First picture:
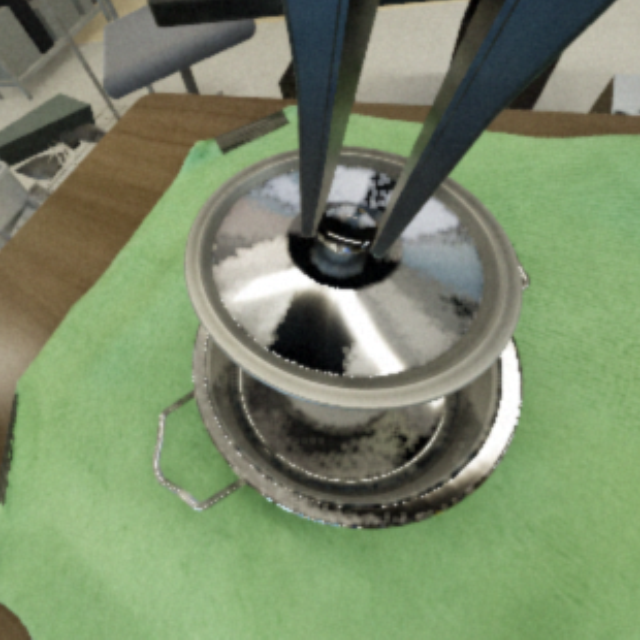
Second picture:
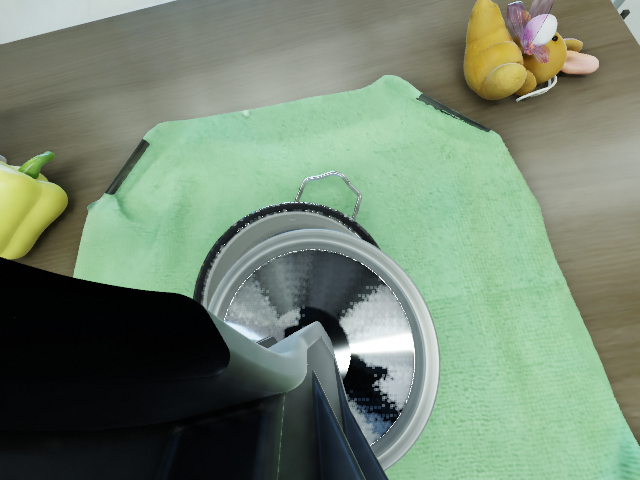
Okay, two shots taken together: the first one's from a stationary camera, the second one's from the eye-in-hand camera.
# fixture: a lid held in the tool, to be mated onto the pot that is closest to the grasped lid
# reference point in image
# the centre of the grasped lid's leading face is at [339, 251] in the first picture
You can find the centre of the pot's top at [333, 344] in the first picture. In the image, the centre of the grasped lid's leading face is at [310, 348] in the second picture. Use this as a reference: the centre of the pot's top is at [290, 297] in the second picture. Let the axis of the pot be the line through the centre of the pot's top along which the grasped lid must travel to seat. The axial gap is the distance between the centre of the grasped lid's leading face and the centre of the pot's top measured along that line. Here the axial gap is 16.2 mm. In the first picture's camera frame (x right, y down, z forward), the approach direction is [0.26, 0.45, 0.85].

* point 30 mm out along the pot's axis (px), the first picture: [333, 300]
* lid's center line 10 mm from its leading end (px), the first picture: [347, 229]
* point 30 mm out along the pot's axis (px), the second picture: [275, 290]
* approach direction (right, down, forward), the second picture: [0.10, 0.27, 0.96]
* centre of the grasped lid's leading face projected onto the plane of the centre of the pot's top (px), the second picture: [315, 345]
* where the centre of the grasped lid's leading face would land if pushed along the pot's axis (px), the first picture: [339, 278]
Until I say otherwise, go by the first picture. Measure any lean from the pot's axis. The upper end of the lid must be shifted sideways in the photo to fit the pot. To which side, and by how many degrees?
Left, 11°
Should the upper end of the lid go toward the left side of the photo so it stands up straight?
Yes
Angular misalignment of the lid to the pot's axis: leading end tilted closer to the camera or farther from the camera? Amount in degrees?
closer, 2°
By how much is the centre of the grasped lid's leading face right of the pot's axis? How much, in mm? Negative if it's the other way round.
1.6
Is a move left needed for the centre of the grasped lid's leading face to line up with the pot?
yes
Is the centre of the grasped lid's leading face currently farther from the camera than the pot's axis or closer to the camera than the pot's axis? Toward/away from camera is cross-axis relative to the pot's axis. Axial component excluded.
farther
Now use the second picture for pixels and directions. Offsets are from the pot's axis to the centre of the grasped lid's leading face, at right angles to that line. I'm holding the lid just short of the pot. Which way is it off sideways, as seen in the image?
Right.
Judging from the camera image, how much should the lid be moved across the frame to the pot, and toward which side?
12.1 mm toward the left
